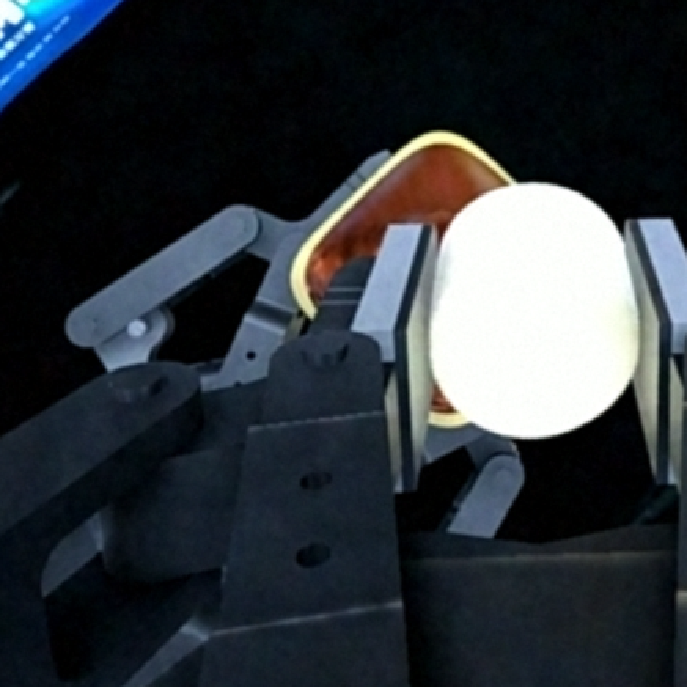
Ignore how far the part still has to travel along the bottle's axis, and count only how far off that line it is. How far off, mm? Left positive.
-14.3 mm
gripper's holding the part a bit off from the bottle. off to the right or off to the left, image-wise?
to the right
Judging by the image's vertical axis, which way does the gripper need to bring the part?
Down
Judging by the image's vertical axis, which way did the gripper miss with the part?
Up
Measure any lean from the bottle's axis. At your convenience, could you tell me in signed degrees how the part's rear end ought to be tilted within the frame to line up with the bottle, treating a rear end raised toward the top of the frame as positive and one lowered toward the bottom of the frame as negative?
+24.8°
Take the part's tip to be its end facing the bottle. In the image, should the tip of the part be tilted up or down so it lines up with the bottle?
down
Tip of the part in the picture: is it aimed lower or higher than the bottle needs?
higher
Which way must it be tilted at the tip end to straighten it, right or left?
left
